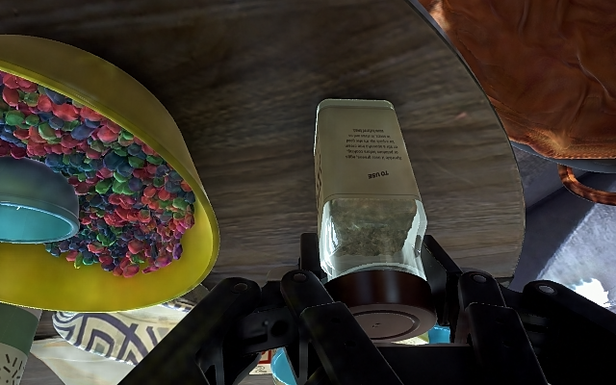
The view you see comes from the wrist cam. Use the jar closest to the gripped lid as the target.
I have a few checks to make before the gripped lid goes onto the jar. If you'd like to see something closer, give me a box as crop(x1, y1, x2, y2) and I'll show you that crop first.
crop(250, 175, 460, 385)
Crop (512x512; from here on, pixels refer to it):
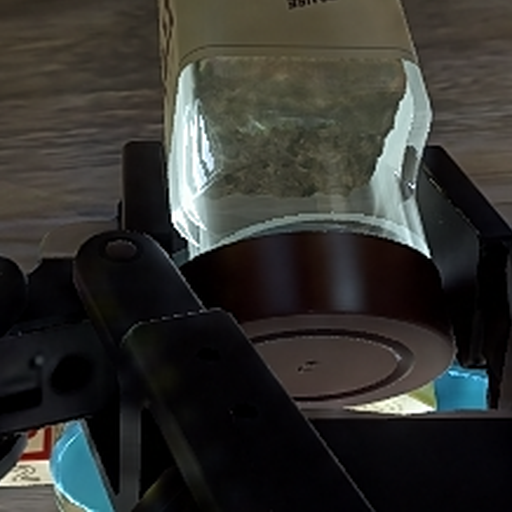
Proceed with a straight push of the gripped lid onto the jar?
No. Swing the gripped lid's back end 2.0° right and 3.9° towards the camera, pivoting on its leading end. Move the gripped lid 2.1 mm right. Then slide it straight on.
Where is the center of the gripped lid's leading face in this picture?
[299, 292]
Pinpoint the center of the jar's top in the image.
[309, 277]
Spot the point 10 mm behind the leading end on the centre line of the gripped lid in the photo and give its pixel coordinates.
[306, 353]
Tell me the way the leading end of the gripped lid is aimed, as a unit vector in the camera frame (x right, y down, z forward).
[0.00, -0.78, 0.62]
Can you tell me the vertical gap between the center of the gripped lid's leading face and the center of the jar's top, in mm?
2.1 mm
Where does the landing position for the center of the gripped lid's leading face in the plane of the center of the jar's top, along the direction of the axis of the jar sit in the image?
[297, 280]
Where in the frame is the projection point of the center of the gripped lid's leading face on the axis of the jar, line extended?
[311, 288]
